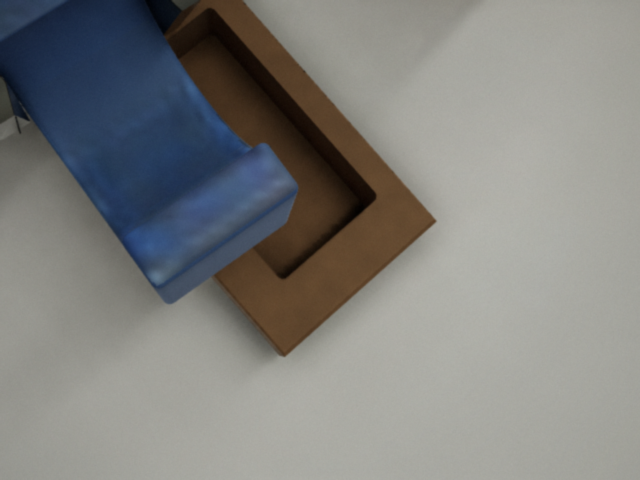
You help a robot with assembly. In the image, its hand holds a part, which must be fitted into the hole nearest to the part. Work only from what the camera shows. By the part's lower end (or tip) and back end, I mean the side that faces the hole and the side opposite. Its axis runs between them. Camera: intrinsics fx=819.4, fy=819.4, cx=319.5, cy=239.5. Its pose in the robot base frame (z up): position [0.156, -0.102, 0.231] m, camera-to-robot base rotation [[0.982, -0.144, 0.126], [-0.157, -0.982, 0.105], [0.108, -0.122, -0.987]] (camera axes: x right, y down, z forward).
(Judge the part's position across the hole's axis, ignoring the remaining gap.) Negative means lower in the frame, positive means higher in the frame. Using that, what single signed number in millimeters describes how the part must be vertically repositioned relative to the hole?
+8 mm

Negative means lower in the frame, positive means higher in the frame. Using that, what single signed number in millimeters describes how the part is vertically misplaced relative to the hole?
-8 mm

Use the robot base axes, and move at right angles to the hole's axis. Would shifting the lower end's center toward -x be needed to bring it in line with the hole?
No
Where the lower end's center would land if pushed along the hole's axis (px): [154, 171]
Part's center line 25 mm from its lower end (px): [128, 104]
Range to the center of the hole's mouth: 19.7 cm
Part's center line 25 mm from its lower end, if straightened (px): [128, 112]

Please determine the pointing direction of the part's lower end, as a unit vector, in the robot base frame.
[-0.01, -0.06, -1.00]
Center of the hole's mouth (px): [245, 141]
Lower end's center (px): [143, 146]
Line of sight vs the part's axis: 18°

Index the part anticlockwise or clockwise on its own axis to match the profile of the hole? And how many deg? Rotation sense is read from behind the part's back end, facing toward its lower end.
Anticlockwise, 5°

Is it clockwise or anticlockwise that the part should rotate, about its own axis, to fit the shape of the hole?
Anticlockwise

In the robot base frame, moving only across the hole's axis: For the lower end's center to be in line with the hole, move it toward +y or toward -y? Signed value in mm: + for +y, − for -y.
4

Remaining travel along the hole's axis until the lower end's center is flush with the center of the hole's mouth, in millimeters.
Can't tell exactly when looking along the axis: probably 16 to 37 mm. A side view would settle it.

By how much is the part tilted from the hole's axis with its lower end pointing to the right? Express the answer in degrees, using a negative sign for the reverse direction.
0
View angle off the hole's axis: 14°
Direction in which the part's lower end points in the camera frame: [-0.11, 0.18, 0.98]

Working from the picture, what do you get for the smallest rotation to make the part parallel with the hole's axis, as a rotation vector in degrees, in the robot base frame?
[3, 0, 0]

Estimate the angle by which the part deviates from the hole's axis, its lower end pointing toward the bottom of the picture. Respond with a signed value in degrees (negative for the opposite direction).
3

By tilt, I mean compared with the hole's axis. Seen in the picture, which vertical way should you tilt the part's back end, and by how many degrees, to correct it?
Down, 3°
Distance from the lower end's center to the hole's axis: 23 mm
